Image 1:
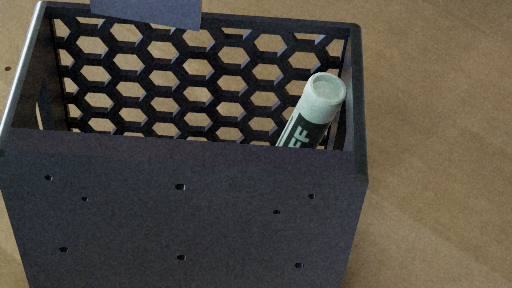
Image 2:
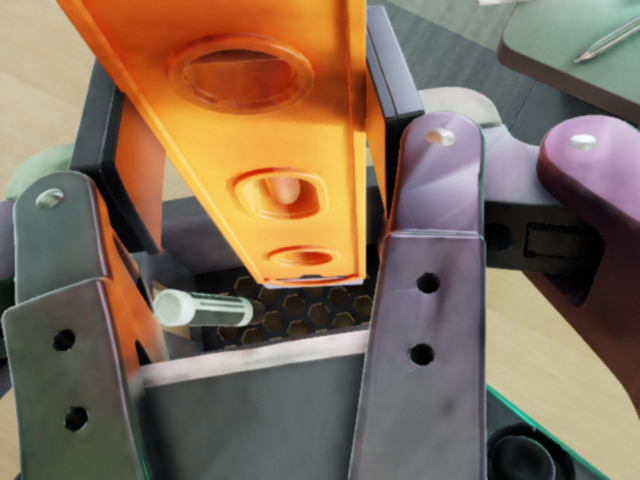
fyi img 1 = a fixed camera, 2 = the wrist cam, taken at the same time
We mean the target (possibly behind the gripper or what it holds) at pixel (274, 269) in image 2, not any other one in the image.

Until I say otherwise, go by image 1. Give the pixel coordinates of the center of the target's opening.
(191, 74)
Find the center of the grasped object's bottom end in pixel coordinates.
(146, 14)
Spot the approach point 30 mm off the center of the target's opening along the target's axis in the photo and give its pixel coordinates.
(191, 17)
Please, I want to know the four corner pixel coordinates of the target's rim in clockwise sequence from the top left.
(45, 5), (350, 28), (354, 151), (10, 127)
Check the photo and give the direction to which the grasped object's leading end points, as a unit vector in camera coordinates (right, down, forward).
[-0.07, 0.61, 0.79]
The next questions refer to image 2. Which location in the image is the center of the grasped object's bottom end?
(313, 276)
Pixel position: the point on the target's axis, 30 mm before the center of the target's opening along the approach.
(267, 256)
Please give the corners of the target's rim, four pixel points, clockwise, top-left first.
(136, 225), (391, 182), (419, 314), (150, 361)
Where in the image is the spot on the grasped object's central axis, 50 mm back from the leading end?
(306, 249)
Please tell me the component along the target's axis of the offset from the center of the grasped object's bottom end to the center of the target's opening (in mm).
20.0 mm
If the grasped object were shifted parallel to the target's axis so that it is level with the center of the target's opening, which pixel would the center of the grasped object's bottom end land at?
(315, 284)
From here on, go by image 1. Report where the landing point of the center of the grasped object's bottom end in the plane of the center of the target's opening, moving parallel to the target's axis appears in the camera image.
(148, 52)
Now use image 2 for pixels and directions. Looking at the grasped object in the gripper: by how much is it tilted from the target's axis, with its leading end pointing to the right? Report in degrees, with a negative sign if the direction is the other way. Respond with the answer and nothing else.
1
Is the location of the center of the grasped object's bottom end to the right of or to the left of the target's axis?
right
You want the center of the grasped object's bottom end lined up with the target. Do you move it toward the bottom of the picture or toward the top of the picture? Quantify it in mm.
up, 7.3 mm
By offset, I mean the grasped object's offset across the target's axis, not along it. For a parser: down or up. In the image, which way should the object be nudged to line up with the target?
up
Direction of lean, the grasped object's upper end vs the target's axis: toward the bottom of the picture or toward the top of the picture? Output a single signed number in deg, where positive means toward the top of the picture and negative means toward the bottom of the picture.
1
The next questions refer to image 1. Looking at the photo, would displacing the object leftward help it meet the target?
No
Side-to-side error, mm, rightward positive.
-16.2 mm
